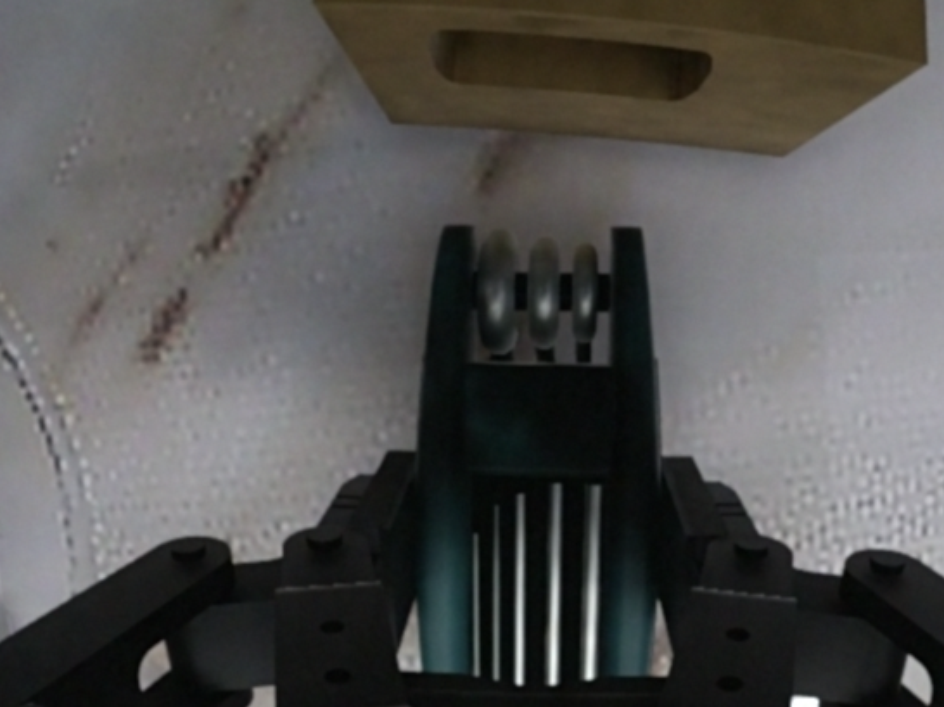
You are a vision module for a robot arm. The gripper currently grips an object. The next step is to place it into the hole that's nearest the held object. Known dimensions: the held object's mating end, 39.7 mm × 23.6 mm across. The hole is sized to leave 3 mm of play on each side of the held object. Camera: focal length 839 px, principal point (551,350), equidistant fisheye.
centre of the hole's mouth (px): (569,67)
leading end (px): (542,225)
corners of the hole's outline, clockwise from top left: (421,27), (724,53), (688,103), (440,83)
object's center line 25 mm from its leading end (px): (540,371)
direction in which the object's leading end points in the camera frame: [0.02, -1.00, -0.03]
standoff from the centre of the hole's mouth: 2.59 cm
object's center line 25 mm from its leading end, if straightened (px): (531,370)
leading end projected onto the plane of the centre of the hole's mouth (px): (553,82)

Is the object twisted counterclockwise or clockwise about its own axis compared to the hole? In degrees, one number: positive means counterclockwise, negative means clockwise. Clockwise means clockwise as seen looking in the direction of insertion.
+3

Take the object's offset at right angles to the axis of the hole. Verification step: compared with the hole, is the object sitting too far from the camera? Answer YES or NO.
YES

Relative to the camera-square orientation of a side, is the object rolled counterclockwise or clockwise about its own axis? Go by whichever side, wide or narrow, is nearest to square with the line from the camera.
counterclockwise

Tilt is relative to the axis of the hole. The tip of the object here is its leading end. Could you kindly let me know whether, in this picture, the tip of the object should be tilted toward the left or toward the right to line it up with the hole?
The tip should be tilted toward the right.

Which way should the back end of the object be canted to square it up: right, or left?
It should be canted left.

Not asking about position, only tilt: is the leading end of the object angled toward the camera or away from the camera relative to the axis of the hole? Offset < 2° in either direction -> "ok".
ok

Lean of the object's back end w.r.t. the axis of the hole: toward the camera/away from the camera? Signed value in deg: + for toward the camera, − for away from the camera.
0
